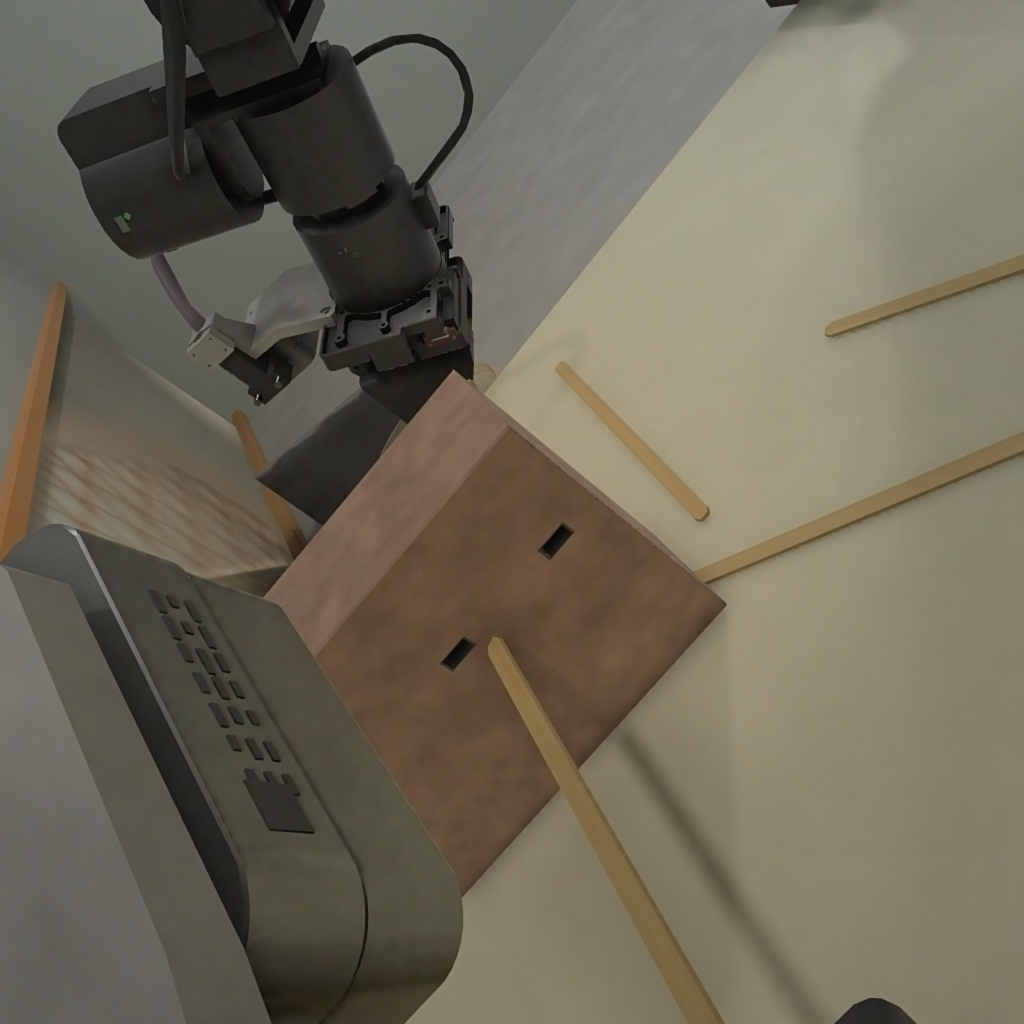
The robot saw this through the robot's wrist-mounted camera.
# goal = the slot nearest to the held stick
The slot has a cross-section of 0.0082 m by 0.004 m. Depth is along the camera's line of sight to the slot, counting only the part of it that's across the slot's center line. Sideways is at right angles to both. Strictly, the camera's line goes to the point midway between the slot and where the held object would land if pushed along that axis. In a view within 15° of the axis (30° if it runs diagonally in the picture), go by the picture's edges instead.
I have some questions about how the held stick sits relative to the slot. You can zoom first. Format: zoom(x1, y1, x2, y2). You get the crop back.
zoom(390, 570, 550, 730)
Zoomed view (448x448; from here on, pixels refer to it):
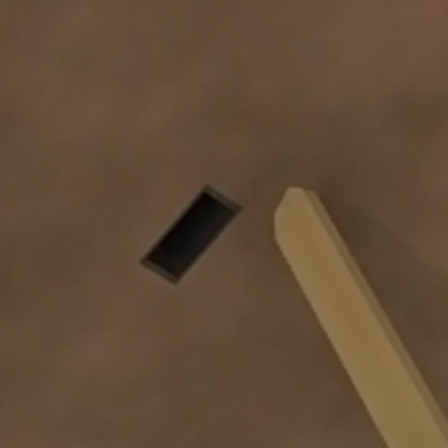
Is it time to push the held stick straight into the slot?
No. Turn the held stick 17° clockwise, as seen from its rear end. Move the held stick 9 mm left and 2 mm to the far side. Then guide it straight in.
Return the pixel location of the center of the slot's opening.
[190, 235]
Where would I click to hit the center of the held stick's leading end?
[287, 202]
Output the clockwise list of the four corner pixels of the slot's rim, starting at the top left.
[204, 191], [236, 211], [177, 278], [145, 258]
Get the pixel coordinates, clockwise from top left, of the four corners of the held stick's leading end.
[292, 178], [305, 181], [282, 225], [270, 222]
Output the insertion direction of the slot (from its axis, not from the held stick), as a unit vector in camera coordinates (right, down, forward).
[-0.32, -0.40, 0.86]
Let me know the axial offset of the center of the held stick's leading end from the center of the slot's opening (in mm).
5
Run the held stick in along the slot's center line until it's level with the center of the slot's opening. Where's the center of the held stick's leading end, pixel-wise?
[270, 173]
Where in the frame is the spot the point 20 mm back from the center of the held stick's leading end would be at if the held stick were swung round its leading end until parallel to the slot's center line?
[361, 327]
